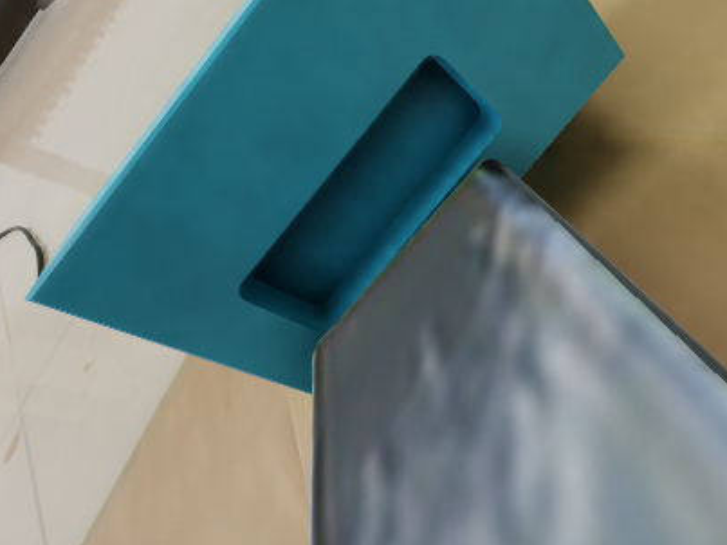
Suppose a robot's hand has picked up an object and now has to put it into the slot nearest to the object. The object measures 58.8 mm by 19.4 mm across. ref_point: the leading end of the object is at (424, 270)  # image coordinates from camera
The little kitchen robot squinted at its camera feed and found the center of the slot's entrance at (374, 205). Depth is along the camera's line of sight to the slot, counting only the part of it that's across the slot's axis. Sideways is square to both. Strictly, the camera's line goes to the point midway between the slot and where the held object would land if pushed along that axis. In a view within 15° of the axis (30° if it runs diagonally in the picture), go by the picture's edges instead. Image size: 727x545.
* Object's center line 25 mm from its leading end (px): (453, 346)
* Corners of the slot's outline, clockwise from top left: (433, 47), (506, 122), (326, 335), (231, 295)
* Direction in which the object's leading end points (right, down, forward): [-0.24, -0.40, 0.88]
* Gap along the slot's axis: 3.8 mm
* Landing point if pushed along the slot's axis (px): (418, 261)

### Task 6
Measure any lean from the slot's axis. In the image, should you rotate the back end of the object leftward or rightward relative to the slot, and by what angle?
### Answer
Rightward, 7°

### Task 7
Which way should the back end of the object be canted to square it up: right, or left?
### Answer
It should be canted right.

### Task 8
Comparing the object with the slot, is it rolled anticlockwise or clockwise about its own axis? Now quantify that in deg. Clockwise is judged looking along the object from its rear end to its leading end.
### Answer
1 degree anticlockwise

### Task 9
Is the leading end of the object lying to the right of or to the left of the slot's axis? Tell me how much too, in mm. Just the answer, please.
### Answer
1.6 mm right

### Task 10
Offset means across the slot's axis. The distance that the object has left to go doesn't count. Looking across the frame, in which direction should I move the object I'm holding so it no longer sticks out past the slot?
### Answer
To the left.

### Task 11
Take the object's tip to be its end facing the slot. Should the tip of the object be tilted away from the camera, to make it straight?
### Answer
No

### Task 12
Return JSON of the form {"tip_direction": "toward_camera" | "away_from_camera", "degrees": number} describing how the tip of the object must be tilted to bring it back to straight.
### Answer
{"tip_direction": "toward_camera", "degrees": 5}

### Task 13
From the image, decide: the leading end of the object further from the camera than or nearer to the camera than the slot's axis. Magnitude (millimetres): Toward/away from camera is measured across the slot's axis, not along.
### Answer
18.8 mm further

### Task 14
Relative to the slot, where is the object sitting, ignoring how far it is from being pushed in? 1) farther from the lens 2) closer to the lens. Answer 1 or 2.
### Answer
1
